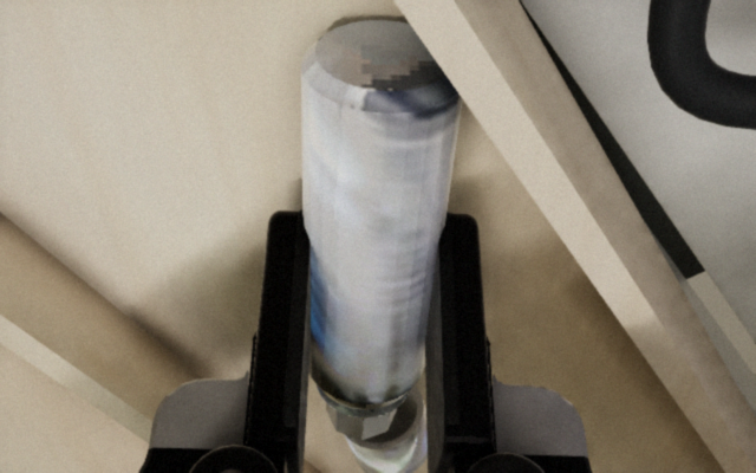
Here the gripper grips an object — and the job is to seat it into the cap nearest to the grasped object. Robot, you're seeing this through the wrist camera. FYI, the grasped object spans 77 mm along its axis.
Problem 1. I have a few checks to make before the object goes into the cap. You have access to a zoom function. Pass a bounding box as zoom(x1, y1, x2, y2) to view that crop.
zoom(180, 133, 520, 473)
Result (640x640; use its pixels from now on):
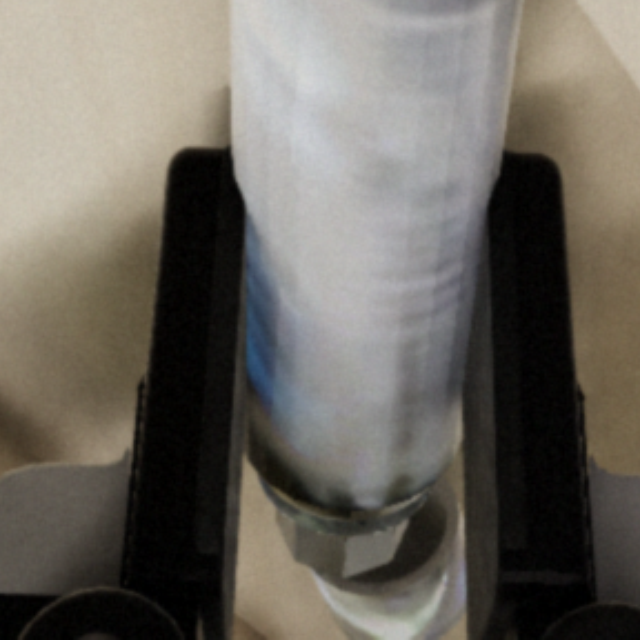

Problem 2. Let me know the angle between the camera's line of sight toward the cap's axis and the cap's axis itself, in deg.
34

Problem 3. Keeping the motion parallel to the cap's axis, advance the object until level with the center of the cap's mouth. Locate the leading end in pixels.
(358, 564)

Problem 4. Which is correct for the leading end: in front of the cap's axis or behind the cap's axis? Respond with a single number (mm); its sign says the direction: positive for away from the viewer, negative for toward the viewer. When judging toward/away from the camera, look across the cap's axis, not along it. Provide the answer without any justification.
-4.0

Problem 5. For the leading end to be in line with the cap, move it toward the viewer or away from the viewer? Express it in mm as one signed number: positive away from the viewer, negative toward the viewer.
4.0

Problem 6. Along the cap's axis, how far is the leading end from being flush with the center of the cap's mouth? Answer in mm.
8.4 mm

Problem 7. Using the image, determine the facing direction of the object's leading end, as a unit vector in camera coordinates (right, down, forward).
[-0.05, 0.74, 0.67]

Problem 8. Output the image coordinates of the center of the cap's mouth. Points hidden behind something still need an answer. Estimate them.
(379, 522)

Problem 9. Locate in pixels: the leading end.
(342, 522)

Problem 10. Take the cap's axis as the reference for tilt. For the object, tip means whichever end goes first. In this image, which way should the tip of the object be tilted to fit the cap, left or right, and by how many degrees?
Right, 15 degrees

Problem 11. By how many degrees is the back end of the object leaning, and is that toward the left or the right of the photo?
15°, toward the right.

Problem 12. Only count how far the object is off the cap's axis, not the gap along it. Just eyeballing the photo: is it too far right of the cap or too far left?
It's too far left.
